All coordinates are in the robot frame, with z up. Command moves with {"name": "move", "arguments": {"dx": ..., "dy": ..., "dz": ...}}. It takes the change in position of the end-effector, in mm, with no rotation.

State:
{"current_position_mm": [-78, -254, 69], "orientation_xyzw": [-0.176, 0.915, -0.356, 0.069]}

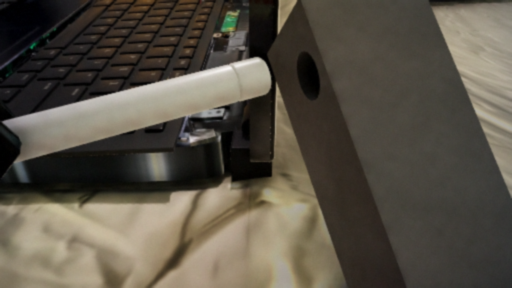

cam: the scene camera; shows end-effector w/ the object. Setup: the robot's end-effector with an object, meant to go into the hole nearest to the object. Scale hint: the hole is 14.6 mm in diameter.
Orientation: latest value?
[-0.176, 0.915, -0.356, 0.069]
